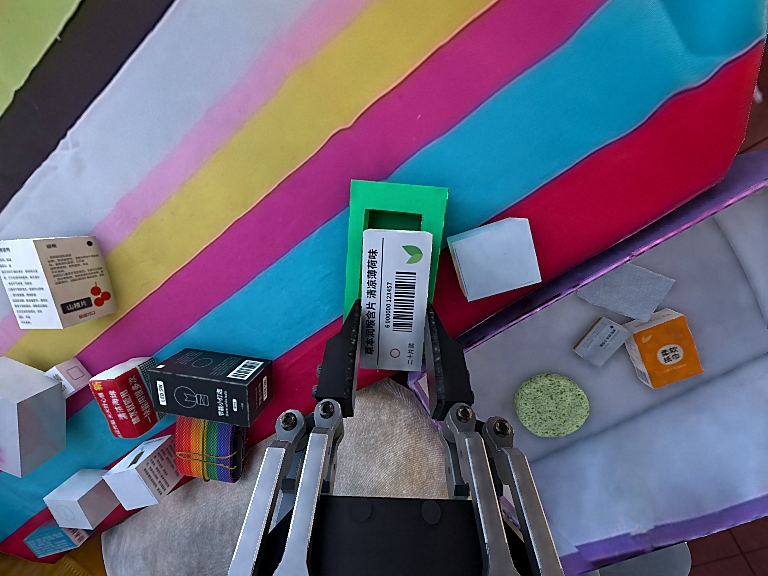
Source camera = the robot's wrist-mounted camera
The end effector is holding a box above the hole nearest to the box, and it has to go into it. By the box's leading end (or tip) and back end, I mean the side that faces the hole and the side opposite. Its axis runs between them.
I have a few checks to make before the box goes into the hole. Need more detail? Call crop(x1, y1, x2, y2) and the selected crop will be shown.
crop(280, 160, 530, 410)
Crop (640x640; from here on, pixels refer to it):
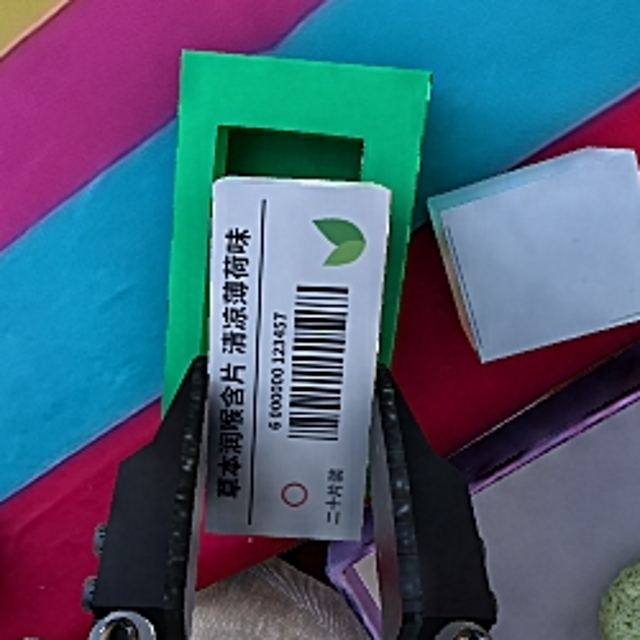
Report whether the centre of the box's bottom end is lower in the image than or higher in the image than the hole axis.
Lower
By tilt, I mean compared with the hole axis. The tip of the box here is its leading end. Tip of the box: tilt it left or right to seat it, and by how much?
Right by 5°
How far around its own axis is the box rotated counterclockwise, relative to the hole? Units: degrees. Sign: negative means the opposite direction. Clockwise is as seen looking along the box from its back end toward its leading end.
3
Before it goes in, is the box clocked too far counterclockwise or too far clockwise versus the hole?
counterclockwise
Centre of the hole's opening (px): (274, 289)
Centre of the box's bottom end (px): (291, 339)
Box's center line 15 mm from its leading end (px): (291, 357)
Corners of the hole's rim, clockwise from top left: (216, 123), (365, 137), (328, 440), (195, 422)
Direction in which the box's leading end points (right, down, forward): [0.03, -0.24, 0.97]
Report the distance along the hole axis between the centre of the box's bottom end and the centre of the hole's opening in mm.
Hard to tell from nearly end-on: probably 0 to 17 mm. A look from the side would help.
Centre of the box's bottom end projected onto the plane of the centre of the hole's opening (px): (294, 329)
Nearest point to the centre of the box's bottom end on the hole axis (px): (270, 297)
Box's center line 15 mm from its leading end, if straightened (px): (284, 358)
